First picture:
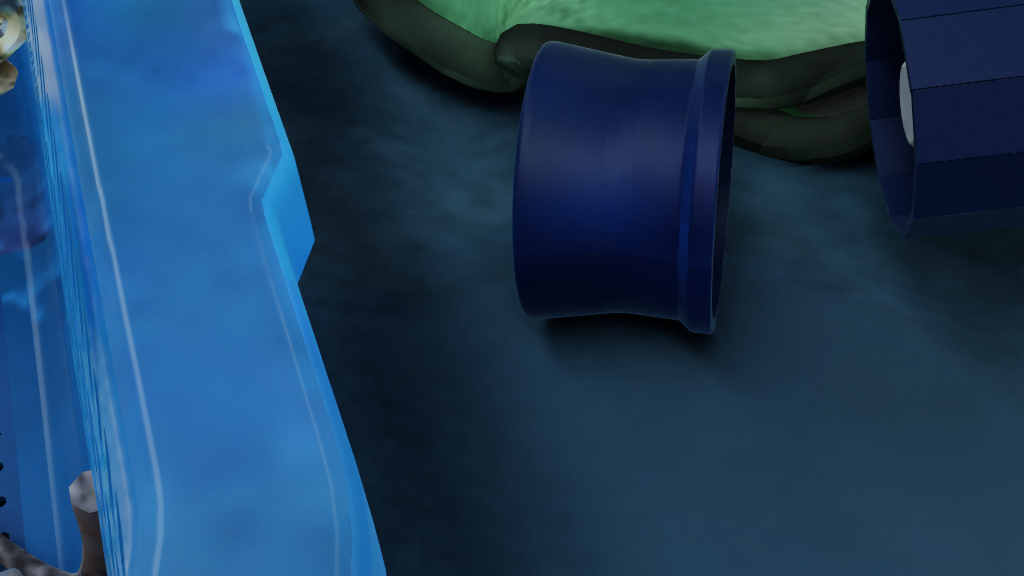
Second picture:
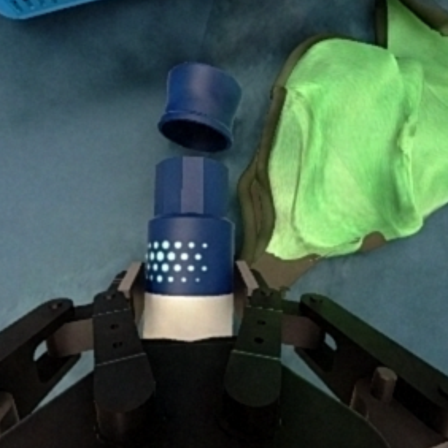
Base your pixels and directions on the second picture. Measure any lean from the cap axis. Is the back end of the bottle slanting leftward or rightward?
It slants rightward.
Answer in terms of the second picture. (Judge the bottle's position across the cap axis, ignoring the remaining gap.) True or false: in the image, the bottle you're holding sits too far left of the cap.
False
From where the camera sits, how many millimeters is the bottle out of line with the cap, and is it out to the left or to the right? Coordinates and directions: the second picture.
2 mm, to the right
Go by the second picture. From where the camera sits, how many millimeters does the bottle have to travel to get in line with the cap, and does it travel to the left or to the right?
2 mm, to the left
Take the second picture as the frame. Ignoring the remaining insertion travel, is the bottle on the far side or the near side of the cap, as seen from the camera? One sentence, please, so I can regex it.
It is on the near side.
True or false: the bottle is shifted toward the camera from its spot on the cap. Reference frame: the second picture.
True
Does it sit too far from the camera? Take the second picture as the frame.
No.
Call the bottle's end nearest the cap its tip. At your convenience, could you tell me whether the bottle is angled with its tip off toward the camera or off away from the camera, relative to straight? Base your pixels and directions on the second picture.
Away
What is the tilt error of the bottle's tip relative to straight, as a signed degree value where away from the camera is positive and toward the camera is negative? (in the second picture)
+5°
